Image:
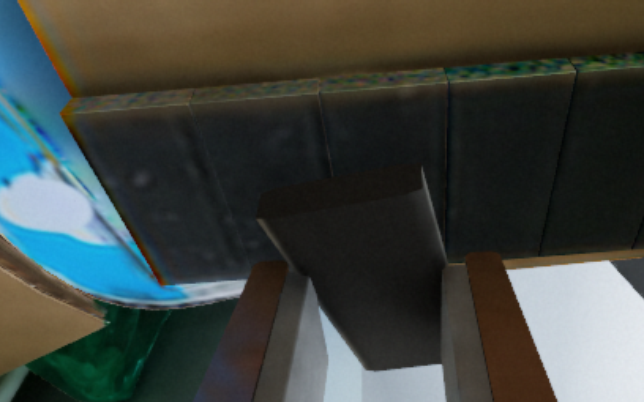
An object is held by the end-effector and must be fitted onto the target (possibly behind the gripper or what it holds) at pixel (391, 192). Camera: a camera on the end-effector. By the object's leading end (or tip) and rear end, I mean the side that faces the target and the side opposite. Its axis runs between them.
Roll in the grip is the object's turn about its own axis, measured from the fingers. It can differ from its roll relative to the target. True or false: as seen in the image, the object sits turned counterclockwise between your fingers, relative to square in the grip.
True

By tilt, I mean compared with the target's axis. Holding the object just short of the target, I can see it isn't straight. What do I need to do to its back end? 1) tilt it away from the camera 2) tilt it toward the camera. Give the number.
2

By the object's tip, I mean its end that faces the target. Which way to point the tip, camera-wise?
Away from the camera.

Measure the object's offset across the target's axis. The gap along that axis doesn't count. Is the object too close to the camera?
Yes.

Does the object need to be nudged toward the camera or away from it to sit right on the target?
Away from it

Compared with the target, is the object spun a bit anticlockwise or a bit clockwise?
anticlockwise

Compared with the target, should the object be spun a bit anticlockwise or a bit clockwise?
clockwise

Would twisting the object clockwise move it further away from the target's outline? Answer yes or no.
No

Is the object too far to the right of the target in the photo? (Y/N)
N

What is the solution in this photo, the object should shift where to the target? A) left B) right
B

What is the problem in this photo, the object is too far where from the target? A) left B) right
A

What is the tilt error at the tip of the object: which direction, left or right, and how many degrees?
Right, 3.0°

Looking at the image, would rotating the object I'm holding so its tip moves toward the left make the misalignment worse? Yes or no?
No
